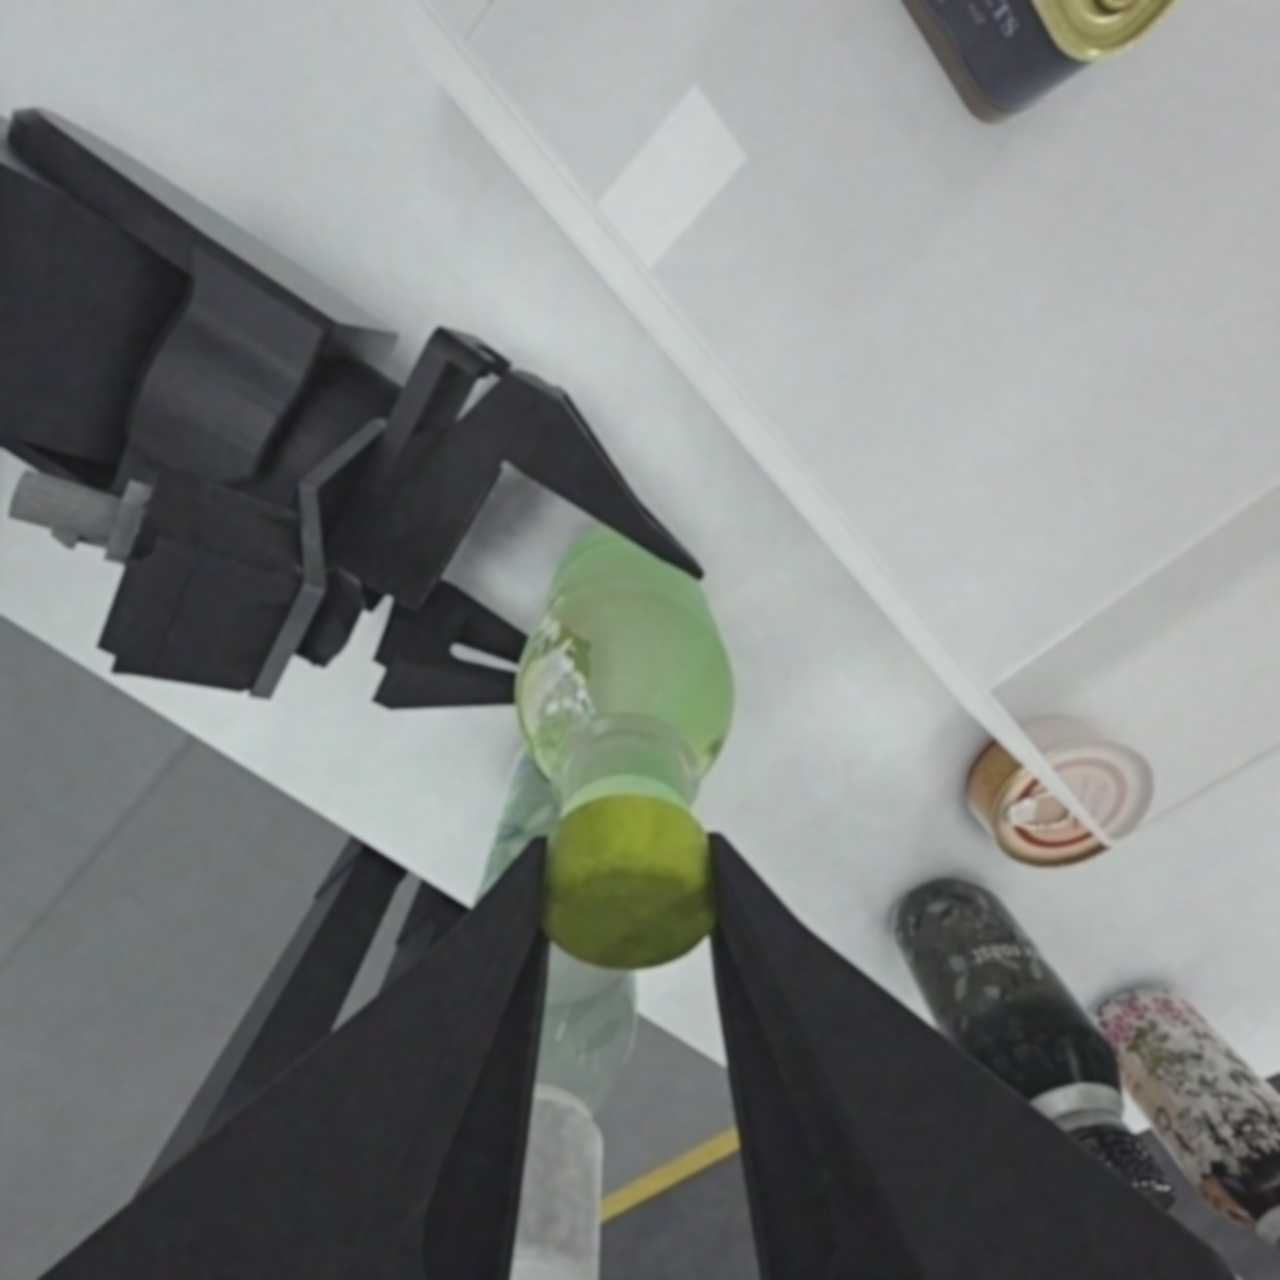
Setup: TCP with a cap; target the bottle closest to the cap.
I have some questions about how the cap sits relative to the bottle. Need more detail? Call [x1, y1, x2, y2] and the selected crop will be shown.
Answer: [480, 710, 770, 1000]
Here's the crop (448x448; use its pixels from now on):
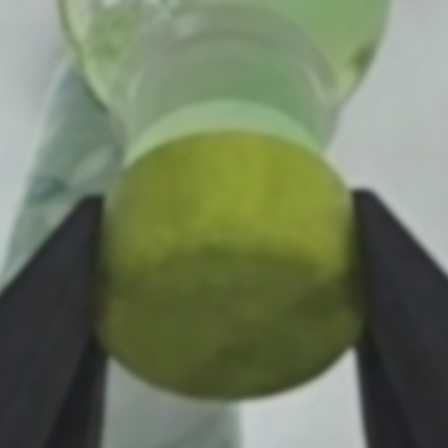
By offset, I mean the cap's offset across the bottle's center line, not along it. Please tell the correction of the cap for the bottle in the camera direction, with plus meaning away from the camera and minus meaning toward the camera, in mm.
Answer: -1.7 mm
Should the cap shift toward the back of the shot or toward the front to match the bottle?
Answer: Toward the front
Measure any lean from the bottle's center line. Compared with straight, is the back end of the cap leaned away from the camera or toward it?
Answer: Away from the camera
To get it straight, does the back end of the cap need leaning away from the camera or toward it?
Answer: Toward the camera
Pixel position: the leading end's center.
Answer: (229, 222)
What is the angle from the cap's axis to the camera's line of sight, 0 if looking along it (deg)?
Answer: 50°
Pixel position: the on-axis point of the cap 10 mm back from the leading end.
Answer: (229, 296)
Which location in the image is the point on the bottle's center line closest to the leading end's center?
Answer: (226, 211)
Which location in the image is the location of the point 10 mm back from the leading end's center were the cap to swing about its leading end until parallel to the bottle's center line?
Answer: (230, 289)
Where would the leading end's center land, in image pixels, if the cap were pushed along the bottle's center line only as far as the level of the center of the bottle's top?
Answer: (228, 196)
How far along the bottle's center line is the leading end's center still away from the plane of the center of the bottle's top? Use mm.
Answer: 4.3 mm
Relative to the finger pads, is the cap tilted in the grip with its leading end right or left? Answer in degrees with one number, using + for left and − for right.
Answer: -1
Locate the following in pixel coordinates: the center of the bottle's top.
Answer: (226, 185)
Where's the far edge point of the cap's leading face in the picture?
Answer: (230, 303)
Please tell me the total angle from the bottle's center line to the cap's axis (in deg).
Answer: 6°
